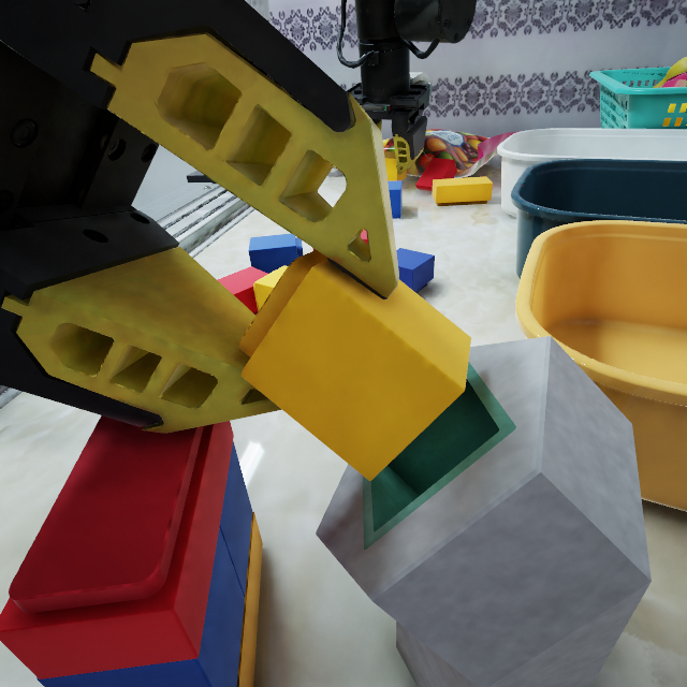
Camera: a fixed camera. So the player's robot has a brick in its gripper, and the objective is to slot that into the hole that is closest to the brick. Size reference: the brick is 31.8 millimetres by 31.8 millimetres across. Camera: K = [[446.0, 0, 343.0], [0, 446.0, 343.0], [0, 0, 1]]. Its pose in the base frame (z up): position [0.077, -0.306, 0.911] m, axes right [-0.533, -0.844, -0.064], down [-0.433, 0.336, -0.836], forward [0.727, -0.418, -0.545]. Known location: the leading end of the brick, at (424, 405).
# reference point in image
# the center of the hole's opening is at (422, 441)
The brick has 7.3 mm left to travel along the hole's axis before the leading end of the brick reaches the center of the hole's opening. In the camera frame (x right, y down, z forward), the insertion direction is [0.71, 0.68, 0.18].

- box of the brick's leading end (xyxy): [369, 337, 471, 482]
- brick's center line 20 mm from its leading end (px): (359, 352)
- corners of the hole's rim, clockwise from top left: (369, 449), (460, 369), (500, 430), (373, 533)
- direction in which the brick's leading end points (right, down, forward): [0.78, 0.63, -0.02]
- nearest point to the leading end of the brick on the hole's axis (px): (402, 422)
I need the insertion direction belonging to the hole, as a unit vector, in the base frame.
[-0.54, -0.45, -0.71]
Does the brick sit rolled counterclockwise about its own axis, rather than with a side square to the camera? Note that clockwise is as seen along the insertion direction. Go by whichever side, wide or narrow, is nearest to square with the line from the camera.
no
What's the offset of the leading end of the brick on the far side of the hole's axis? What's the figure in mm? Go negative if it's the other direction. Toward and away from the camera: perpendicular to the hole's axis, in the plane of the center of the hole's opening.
-2
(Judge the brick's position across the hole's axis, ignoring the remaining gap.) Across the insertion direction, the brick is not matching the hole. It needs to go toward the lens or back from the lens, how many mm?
Back from the lens, 2 mm.
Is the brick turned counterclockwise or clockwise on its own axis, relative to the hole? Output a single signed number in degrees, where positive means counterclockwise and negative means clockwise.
-13
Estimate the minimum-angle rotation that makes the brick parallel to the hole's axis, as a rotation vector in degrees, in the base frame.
[3, -11, 5]
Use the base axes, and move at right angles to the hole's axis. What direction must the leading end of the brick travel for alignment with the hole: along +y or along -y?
+y
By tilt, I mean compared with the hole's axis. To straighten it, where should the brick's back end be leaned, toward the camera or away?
It should be leaned toward the camera.
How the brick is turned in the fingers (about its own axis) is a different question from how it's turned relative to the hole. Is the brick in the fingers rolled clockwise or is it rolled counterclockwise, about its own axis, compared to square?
clockwise
